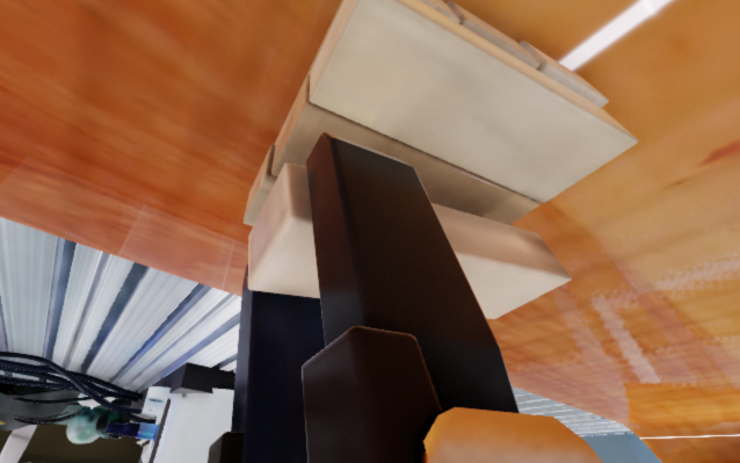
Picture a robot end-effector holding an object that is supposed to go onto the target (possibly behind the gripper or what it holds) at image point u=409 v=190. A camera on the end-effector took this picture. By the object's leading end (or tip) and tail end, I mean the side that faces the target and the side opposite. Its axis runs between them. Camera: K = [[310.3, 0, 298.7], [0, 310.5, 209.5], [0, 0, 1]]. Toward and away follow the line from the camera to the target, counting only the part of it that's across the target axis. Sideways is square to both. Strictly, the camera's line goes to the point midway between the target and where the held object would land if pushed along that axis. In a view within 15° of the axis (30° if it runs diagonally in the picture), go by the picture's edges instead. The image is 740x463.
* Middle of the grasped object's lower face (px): (403,233)
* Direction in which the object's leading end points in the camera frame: [-0.10, -0.73, 0.67]
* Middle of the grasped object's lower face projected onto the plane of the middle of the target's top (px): (394,194)
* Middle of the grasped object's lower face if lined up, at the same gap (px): (419,229)
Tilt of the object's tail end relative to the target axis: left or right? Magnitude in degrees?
Right, 8°
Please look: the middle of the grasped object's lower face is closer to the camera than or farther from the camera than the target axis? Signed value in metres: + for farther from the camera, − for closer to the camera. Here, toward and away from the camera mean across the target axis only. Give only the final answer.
0.000
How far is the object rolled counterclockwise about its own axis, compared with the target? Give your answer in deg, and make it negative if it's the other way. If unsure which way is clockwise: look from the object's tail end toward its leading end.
0
